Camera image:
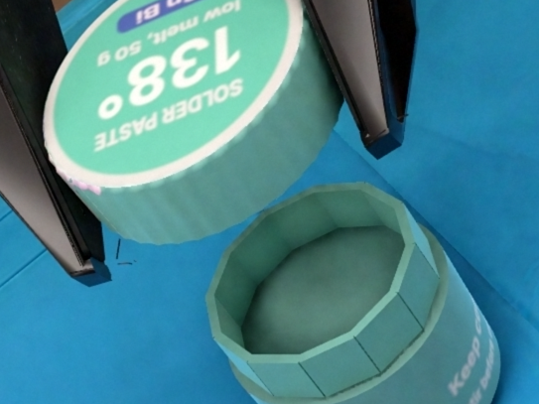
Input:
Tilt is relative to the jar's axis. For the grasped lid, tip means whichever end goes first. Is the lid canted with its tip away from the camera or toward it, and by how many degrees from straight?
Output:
Tip away from the camera, 2°
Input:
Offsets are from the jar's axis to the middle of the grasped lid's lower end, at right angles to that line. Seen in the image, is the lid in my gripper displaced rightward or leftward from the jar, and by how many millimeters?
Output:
Rightward, 1.3 mm
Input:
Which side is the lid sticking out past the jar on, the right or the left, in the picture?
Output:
right
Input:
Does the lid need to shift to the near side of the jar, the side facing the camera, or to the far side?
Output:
far
